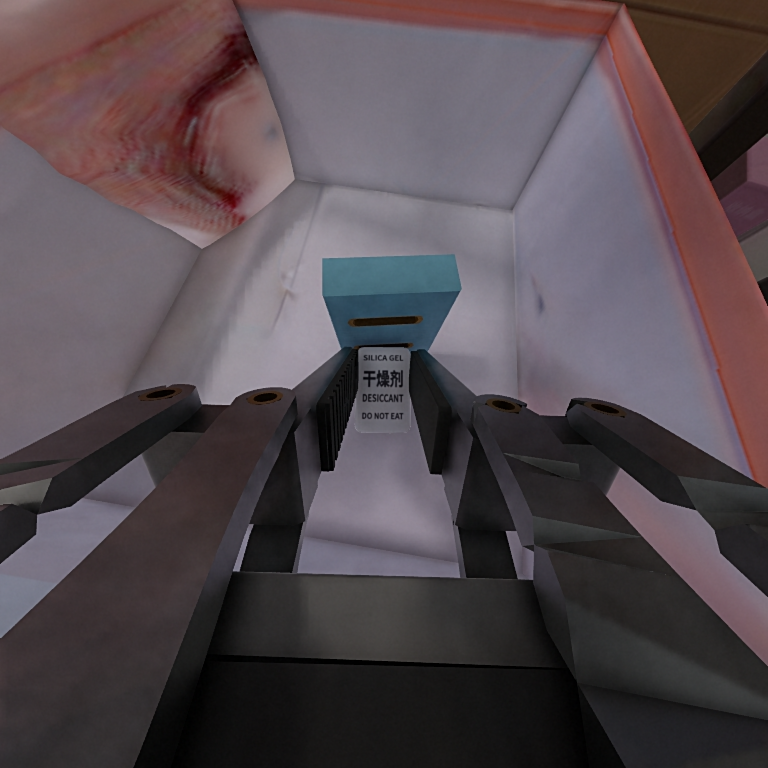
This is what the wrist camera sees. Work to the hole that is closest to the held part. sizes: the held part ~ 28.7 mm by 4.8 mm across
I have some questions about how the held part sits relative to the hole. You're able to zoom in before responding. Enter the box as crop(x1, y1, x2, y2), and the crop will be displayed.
crop(290, 310, 430, 450)
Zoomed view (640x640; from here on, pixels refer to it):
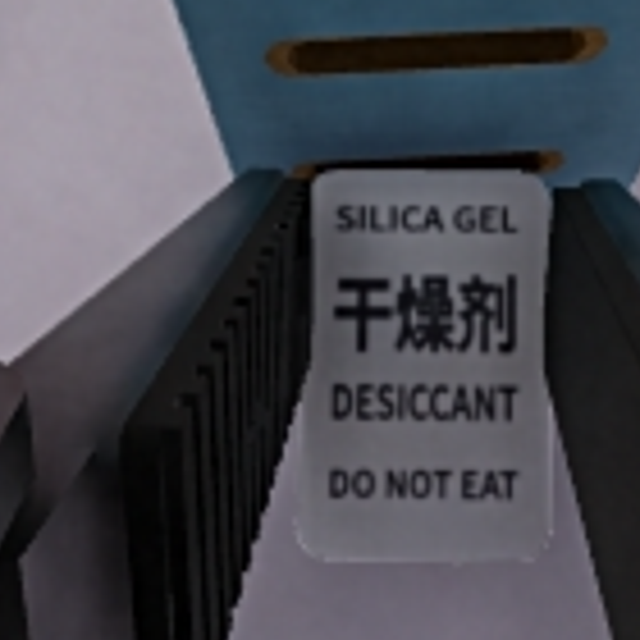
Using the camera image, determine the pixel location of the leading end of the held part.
(428, 169)
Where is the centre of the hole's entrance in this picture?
(428, 168)
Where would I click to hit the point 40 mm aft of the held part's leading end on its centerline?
(423, 515)
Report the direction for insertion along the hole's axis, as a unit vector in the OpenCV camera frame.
[-0.08, -0.96, 0.28]
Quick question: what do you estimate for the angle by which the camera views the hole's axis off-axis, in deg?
65°
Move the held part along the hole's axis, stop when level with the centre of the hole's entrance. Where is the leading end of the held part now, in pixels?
(426, 146)
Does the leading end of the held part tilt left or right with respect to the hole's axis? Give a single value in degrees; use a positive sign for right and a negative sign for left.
+5
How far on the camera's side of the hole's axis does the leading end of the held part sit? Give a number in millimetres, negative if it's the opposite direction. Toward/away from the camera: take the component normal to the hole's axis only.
+5.9
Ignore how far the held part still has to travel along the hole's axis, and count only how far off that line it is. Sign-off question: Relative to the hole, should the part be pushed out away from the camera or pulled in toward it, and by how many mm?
Out away from the camera, 5.9 mm
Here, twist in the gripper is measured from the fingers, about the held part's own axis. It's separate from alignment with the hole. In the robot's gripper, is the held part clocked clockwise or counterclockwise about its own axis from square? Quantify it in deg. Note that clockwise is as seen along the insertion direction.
Counterclockwise, 1°
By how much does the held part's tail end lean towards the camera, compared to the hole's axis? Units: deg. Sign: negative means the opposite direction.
-8
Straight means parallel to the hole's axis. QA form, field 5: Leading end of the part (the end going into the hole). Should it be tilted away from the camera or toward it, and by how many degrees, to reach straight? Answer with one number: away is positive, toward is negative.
8°
